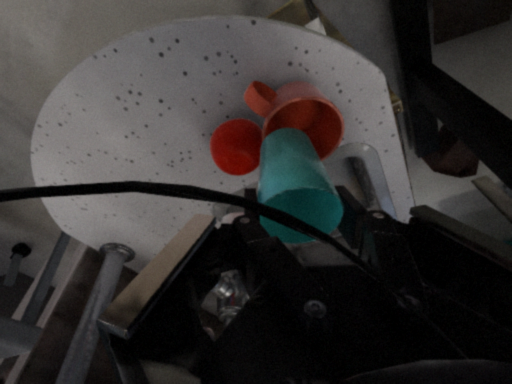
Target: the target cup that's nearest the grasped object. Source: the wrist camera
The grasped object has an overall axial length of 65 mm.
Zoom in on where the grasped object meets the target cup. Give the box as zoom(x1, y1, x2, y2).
zoom(170, 40, 400, 270)
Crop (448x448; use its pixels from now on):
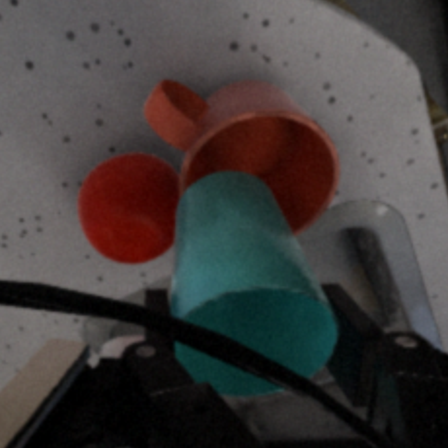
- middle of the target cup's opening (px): (258, 187)
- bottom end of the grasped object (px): (225, 212)
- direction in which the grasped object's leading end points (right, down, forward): [-0.04, -0.70, 0.71]
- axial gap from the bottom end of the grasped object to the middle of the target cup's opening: 3.0 mm
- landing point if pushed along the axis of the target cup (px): (224, 207)
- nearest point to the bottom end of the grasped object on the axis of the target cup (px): (259, 191)
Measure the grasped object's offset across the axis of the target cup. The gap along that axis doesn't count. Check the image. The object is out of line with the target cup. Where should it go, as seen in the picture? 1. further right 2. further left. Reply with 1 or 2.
1
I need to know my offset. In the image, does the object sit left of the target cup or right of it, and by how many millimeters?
Left of it, 13.7 mm
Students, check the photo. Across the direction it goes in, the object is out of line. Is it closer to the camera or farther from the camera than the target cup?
Farther
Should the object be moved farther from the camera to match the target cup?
No
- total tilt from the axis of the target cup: 1°
